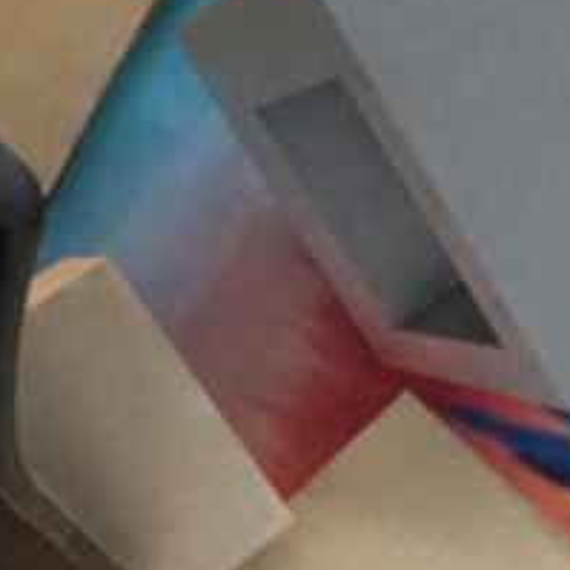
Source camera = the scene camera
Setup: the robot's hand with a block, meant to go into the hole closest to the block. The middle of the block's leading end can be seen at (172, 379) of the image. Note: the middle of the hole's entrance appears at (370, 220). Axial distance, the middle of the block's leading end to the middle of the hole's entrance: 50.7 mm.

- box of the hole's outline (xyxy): [253, 75, 506, 349]
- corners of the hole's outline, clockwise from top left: (253, 108), (339, 75), (506, 349), (393, 329)
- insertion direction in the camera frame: [0.76, -0.57, 0.30]
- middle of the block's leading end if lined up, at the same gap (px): (163, 362)
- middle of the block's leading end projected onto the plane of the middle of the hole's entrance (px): (374, 238)

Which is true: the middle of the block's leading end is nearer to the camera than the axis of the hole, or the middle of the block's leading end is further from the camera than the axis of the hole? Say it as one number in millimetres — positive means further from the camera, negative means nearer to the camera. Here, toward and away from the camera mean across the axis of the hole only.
+5

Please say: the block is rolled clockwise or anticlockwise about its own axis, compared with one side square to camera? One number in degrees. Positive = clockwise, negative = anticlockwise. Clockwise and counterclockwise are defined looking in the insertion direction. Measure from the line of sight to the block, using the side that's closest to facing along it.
+10.6

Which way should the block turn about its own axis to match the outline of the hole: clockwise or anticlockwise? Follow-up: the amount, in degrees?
0.5° clockwise
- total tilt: 0.9°
